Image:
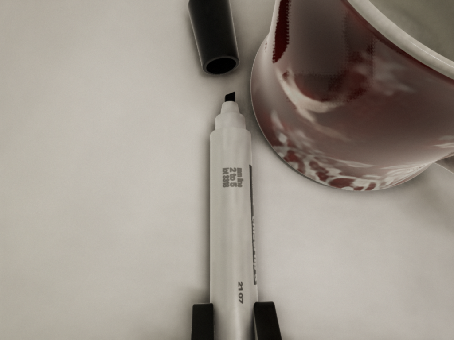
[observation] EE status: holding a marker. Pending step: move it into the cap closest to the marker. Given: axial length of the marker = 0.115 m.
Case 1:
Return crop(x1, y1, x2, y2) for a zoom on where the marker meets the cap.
crop(120, 10, 280, 170)
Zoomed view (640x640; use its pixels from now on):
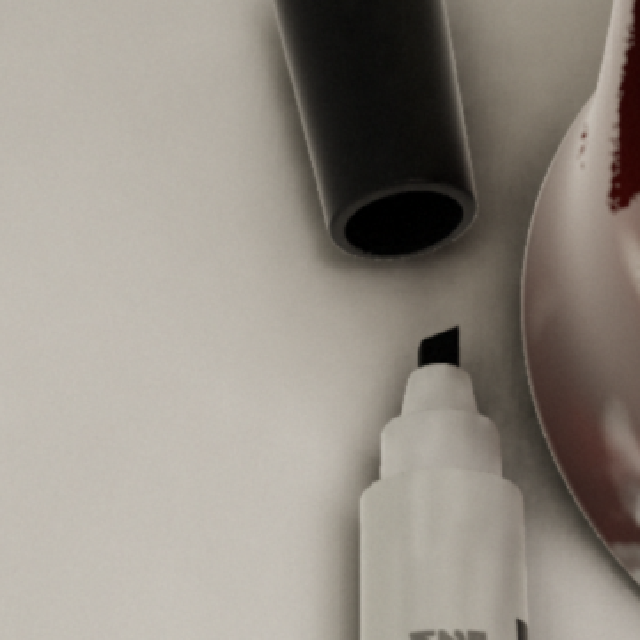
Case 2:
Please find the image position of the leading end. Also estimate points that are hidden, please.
(442, 330)
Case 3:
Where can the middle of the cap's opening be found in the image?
(403, 222)
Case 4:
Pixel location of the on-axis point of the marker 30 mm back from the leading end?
(448, 598)
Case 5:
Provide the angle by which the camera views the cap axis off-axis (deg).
61°
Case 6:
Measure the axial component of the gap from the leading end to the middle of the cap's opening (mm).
14.0 mm
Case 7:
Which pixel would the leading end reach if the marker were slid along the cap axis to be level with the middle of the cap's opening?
(420, 212)
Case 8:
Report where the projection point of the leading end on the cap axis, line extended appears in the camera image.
(425, 339)
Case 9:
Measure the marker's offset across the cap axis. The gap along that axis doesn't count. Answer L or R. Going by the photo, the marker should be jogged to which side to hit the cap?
L
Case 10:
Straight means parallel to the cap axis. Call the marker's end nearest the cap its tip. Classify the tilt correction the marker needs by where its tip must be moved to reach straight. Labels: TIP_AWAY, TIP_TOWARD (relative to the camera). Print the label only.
TIP_TOWARD
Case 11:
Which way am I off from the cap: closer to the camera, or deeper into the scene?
Closer to the camera.
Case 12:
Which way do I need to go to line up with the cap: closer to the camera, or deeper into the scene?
Deeper into the scene.
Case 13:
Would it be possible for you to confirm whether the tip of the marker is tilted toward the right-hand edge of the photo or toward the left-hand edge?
It is tilted toward the right-hand edge.
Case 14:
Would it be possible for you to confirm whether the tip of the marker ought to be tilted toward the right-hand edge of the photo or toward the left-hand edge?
It ought to be tilted toward the left-hand edge.
